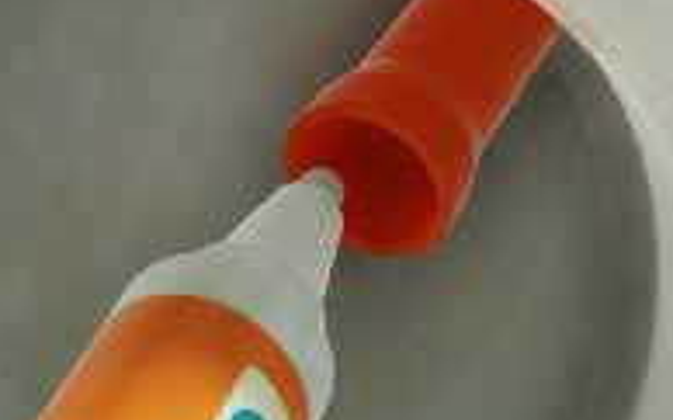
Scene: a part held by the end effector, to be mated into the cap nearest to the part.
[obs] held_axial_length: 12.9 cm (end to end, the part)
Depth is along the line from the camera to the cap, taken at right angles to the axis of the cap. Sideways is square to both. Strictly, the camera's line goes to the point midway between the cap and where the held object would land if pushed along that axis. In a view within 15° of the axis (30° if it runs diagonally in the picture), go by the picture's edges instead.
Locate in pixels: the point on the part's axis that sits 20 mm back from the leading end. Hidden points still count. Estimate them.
(245, 317)

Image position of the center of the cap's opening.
(366, 182)

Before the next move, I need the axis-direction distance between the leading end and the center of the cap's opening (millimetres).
4.2

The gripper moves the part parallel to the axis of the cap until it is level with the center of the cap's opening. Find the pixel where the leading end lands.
(347, 153)

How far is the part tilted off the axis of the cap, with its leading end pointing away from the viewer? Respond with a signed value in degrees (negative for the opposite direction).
12

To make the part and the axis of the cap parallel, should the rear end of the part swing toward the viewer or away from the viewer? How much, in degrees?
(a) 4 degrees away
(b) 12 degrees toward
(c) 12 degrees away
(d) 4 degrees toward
c

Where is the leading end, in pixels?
(325, 183)

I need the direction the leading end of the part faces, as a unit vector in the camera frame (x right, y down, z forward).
[0.32, -0.38, 0.87]

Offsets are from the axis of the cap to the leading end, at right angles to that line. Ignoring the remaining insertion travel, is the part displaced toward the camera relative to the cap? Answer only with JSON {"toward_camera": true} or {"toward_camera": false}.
{"toward_camera": true}

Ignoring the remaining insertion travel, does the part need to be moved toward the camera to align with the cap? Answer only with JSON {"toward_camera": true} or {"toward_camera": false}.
{"toward_camera": false}

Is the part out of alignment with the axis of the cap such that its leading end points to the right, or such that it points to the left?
Left

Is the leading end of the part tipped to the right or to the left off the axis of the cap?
Left
